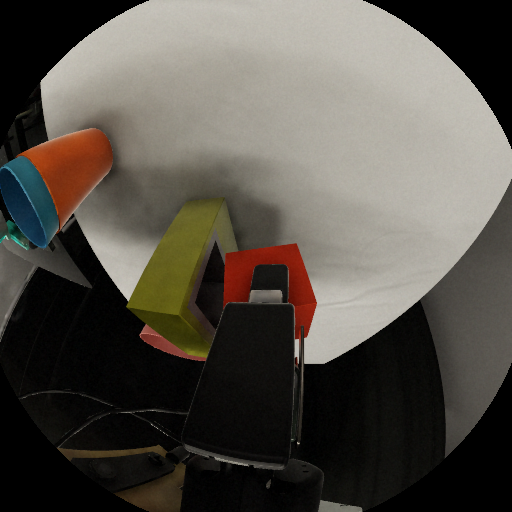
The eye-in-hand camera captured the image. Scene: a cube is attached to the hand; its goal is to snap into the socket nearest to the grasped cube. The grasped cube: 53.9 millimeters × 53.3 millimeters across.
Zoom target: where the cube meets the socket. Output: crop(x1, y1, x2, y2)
crop(120, 200, 330, 410)
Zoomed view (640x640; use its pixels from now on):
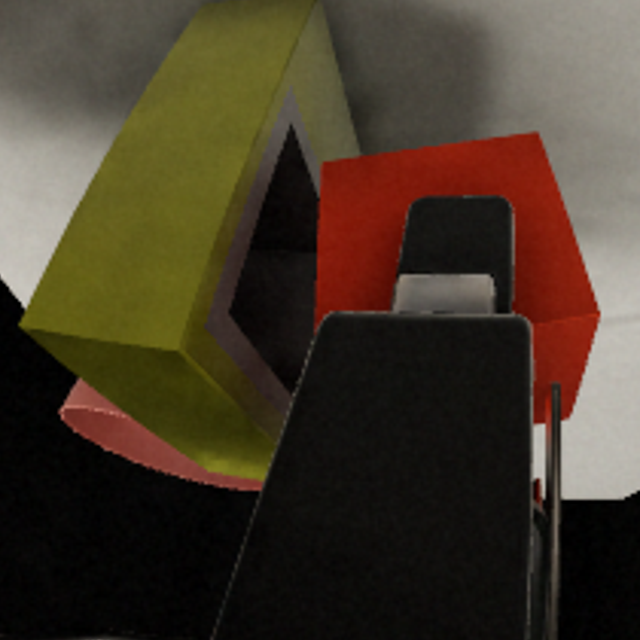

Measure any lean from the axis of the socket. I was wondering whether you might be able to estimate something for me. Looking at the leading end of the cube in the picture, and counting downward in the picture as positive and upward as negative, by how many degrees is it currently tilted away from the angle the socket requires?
+8.2°

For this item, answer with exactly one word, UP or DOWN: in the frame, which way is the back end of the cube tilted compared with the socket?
UP

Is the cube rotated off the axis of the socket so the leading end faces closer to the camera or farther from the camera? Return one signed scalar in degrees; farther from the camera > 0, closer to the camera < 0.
-5.9

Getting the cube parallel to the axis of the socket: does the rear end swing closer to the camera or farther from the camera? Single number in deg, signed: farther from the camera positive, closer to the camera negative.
-5.9

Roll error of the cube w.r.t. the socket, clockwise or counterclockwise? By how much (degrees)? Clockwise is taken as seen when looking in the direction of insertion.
1.9 degrees clockwise

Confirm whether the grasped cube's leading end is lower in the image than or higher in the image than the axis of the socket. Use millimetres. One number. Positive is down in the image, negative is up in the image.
8.8

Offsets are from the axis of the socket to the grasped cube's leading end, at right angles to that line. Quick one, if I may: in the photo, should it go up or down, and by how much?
Up, 8.8 mm

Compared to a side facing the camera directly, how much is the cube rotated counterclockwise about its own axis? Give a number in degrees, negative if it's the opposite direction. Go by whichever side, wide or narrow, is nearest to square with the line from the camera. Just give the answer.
-33.3

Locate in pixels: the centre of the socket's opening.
(297, 275)

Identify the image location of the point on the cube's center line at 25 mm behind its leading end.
(443, 299)

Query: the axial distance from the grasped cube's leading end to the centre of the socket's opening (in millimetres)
11.6

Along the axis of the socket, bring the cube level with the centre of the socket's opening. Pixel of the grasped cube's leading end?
(299, 310)

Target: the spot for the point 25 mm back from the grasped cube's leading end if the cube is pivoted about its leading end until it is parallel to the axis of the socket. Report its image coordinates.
(443, 314)

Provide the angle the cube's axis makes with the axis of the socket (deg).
10.1
